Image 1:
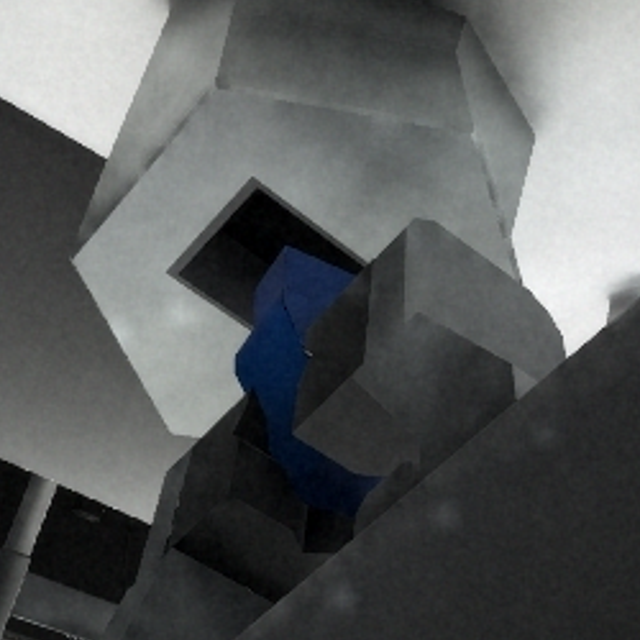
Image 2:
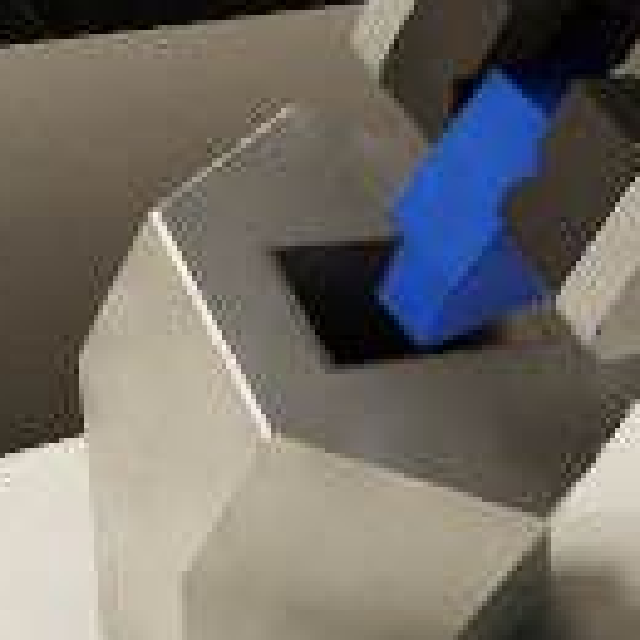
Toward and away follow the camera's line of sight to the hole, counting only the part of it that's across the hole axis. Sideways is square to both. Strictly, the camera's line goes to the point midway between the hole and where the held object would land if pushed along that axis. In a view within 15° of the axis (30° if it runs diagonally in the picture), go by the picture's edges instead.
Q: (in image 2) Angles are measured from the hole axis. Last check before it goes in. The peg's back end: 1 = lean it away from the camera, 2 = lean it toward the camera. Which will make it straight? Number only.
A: 1
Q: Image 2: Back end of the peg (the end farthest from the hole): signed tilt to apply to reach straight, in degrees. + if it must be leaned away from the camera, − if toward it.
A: 4°
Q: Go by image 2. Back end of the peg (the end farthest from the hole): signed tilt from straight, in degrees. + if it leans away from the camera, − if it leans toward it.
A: -4°
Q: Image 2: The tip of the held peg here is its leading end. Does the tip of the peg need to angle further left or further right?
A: Further left
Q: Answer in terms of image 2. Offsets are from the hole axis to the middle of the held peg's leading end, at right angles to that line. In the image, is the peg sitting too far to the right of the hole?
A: Yes
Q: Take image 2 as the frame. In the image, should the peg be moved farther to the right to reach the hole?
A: No
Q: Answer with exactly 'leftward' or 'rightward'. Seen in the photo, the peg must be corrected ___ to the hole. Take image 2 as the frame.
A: leftward
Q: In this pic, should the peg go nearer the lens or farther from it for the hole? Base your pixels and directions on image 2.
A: Farther
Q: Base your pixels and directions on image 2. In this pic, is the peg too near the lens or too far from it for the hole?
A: Too near
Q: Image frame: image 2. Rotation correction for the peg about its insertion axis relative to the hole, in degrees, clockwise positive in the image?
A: +10
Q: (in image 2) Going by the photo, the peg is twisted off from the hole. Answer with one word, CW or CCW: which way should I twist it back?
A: CW
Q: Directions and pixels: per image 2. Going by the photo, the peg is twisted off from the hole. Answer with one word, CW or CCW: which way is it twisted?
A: CCW
